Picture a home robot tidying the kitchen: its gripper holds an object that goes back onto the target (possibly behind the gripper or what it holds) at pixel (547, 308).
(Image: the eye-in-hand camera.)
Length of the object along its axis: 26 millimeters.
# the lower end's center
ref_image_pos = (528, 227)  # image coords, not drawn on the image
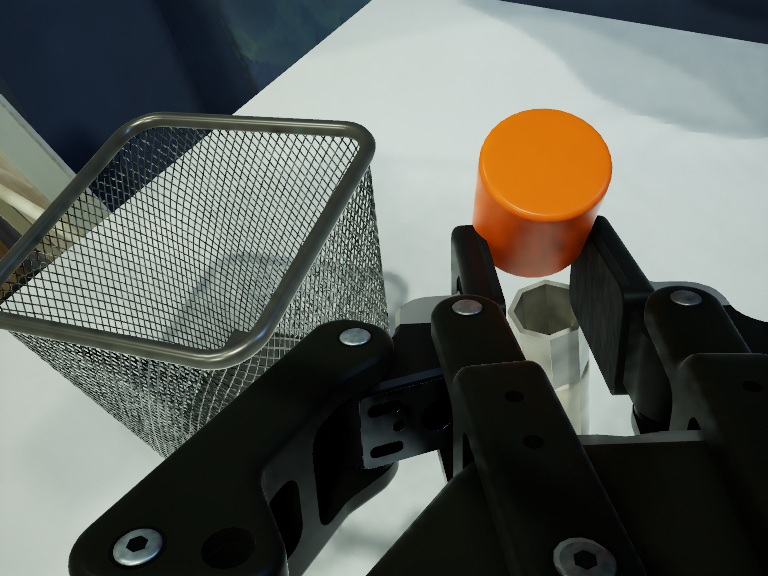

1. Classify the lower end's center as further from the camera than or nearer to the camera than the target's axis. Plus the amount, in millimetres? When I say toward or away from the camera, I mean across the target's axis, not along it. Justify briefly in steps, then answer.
Lower end at (528, 227), target at (547, 308)
Gap along the axis ≈ 30.7 mm
Pushed straight on, it lands at (538, 318)
Its miss has a component of 8.8 px nearer to the camera
Scale that way ≈ 3.17 px/mm
Offset = 8.8 / 3.17 = 2.8 mm
Final answer: Nearer, 2.8 mm

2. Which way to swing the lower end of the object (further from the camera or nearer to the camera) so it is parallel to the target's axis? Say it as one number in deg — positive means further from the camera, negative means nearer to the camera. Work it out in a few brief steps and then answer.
If it were straight, the object would be seen about 46° from end-on
It's seen about 28° from end-on
Its rear end leans 46 - 28 = 18° nearer to the camera, so its lower end points further from the camera
Final answer: -18

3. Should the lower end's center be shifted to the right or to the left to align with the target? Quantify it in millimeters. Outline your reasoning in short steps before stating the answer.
Lower end at (528, 227), target at (547, 308)
Gap along the axis ≈ 30.7 mm
Pushed straight on, it lands at (538, 318)
Its miss has a component of 10.0 px to the left
Scale that way ≈ 4.19 px/mm
Offset = 10.0 / 4.19 = 2.4 mm
Final answer: Right, 2.4 mm
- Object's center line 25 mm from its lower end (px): (544, 165)
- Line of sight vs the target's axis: 40°
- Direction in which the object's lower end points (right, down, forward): [0.05, 0.39, 0.92]
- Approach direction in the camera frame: [0.21, 0.66, 0.72]
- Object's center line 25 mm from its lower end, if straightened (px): (518, 134)
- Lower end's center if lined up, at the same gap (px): (539, 217)
